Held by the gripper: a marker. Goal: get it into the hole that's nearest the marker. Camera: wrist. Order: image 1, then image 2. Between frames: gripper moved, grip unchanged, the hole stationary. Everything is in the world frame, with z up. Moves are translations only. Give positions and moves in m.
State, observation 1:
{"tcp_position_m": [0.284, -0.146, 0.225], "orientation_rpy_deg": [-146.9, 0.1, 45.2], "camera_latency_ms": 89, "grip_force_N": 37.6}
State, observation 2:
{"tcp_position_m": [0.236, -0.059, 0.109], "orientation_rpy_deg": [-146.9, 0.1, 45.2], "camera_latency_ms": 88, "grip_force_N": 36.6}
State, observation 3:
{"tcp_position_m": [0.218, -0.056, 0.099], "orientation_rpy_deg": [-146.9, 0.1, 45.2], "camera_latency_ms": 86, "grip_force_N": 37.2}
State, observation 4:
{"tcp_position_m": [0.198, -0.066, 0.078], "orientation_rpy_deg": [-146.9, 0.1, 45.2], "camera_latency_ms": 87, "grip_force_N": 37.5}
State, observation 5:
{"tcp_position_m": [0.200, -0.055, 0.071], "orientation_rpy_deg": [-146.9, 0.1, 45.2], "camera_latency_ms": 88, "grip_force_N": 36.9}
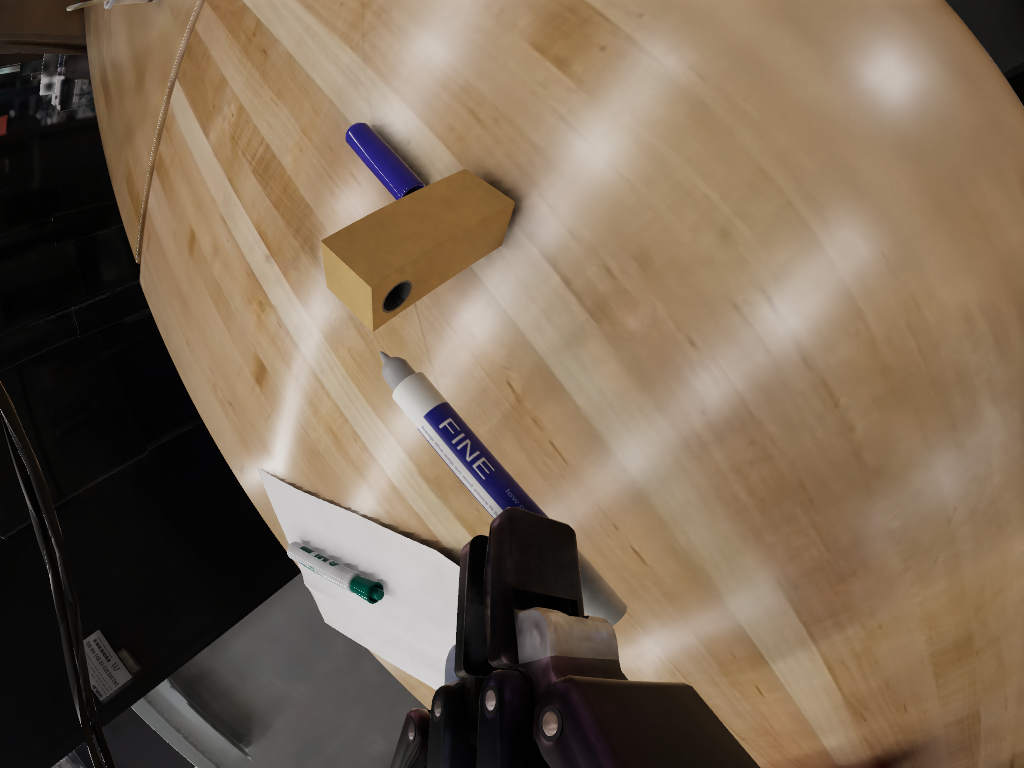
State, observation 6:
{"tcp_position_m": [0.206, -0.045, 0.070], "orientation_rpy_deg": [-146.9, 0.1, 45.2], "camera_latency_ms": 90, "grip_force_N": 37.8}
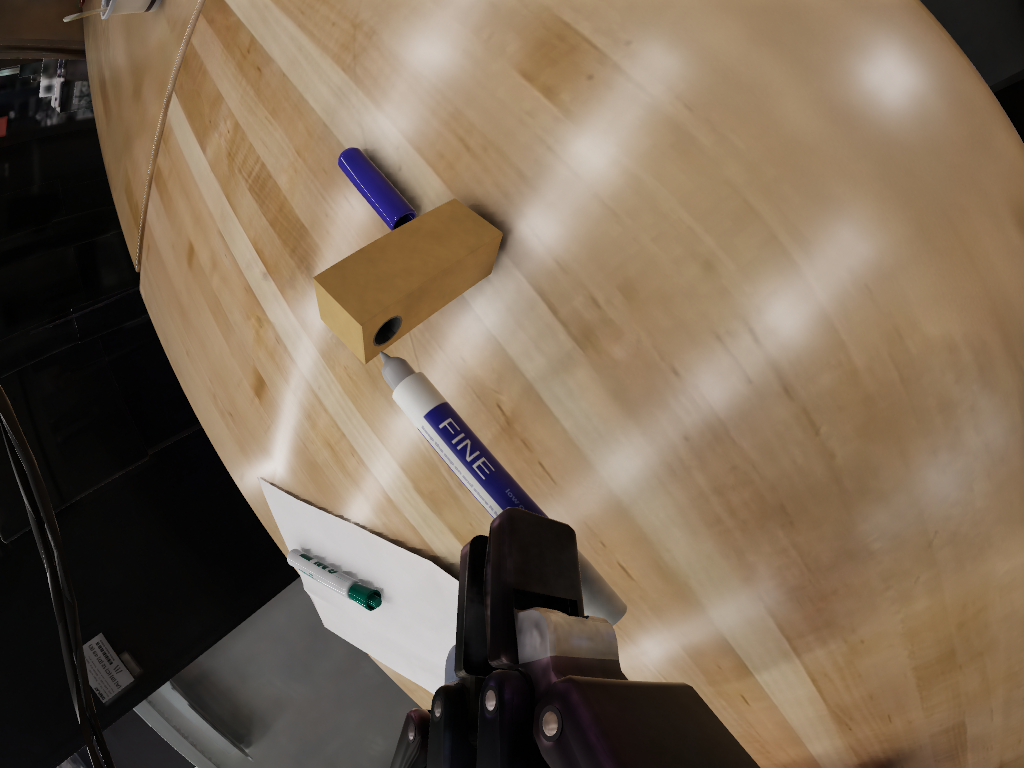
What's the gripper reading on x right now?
0.206
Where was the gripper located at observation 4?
[0.198, -0.066, 0.078]
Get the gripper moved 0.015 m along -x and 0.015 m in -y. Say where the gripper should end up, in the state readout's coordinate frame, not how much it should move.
[0.191, -0.060, 0.070]
